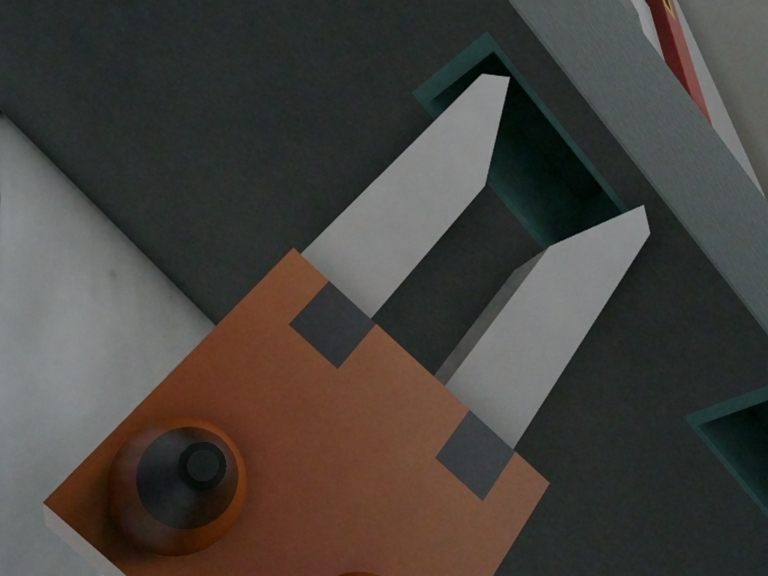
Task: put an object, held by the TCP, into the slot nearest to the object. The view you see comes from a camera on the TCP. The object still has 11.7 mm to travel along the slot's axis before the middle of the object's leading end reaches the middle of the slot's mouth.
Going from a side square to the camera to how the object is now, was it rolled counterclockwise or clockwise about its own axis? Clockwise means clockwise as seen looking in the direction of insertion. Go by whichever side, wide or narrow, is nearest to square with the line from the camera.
Clockwise

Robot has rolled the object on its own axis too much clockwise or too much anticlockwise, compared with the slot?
anticlockwise

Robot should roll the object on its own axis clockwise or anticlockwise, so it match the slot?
clockwise

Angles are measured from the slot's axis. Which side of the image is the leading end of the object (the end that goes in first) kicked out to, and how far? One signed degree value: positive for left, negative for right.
-12.5°

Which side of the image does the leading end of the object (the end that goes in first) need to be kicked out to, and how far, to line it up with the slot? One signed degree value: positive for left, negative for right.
12.5°

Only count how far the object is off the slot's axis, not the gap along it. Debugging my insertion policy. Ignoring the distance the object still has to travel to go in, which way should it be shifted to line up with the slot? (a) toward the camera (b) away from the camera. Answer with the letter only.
b

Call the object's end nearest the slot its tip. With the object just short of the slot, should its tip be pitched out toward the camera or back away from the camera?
Back away from the camera
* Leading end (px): (559, 156)
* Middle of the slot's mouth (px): (530, 164)
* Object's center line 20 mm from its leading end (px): (445, 297)
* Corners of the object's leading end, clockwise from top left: (497, 66), (655, 216), (615, 240), (467, 100)
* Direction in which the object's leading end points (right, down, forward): [0.58, -0.66, 0.48]
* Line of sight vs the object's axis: 46.7 degrees
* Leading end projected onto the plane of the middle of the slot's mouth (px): (577, 109)
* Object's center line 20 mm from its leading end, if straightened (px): (515, 269)
